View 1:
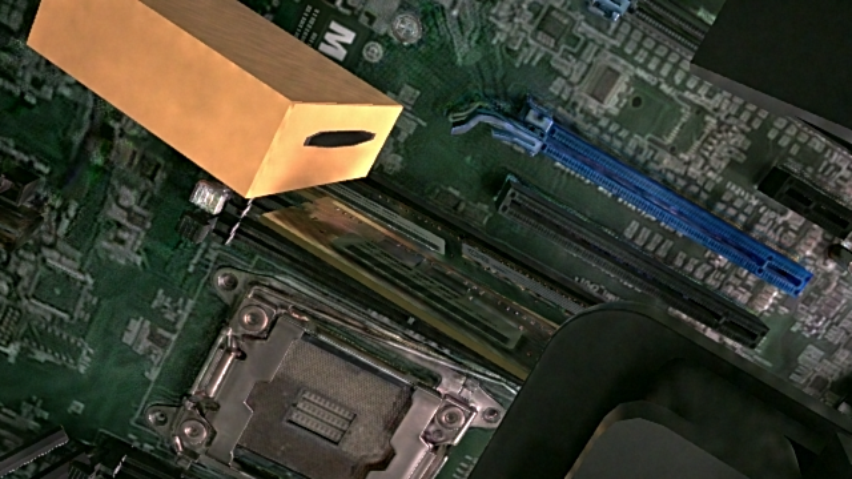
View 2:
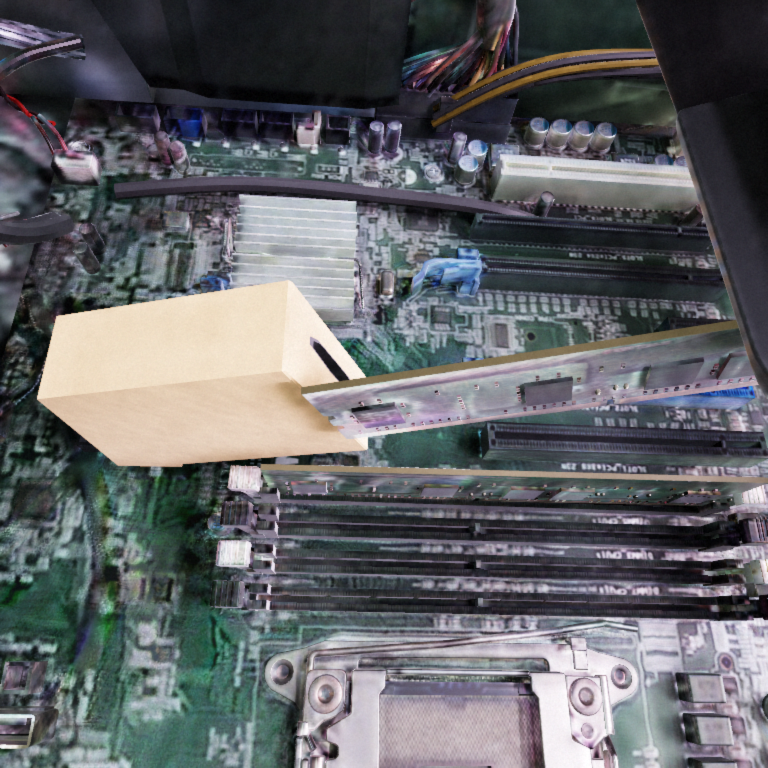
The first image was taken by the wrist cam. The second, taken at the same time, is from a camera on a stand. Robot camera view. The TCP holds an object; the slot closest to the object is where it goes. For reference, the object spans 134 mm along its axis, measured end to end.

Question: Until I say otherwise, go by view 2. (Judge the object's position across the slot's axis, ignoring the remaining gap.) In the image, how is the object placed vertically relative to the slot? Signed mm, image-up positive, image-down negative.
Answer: -10 mm
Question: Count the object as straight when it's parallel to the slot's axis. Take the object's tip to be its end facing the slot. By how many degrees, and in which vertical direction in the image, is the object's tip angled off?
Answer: 3° down
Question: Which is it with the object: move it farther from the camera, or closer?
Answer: Move it farther from the camera, 16 mm.
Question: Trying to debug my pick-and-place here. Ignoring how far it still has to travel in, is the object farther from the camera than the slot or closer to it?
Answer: Closer
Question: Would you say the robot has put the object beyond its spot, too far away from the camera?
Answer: No
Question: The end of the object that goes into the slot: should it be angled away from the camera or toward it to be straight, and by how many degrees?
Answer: Away from the camera, 3°
